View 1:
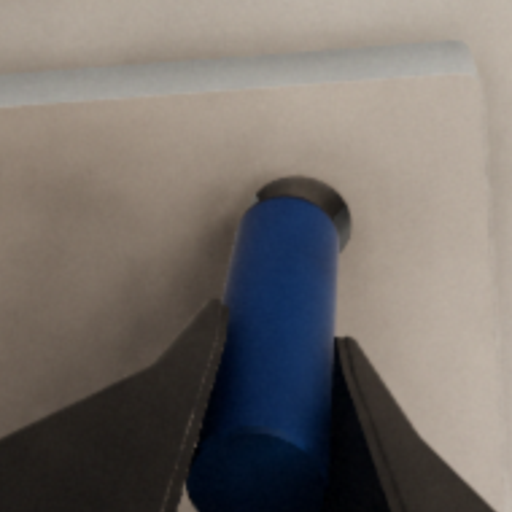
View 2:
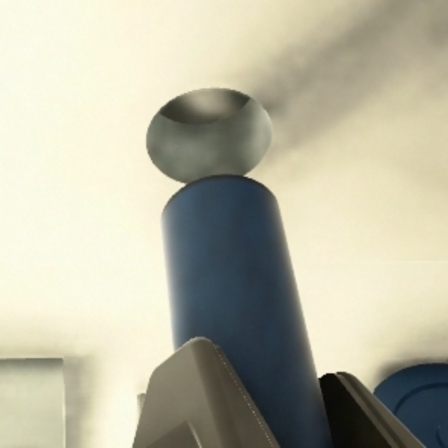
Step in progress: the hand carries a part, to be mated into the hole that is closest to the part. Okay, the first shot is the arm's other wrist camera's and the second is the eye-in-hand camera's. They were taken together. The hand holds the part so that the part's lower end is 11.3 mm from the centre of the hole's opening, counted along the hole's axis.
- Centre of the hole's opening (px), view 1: (298, 224)
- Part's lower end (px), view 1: (287, 239)
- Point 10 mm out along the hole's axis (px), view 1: (294, 257)
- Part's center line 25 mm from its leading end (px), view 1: (274, 342)
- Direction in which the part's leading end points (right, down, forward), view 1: [0.07, -0.32, 0.94]
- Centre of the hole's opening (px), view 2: (209, 139)
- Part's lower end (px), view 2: (220, 217)
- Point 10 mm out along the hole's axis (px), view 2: (216, 187)
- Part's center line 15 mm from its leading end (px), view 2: (233, 301)
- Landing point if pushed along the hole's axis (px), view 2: (211, 161)
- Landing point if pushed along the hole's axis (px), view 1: (291, 202)
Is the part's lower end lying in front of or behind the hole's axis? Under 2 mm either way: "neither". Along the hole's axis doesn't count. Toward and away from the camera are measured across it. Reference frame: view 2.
Behind
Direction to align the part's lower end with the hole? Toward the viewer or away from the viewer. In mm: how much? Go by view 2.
Toward, 4.1 mm
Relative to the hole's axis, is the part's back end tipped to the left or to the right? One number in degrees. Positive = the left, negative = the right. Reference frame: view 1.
0
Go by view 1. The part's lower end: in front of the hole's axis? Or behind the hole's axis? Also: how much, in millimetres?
In front, 3.9 mm
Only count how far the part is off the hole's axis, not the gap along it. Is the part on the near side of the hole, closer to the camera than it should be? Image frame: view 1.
Yes
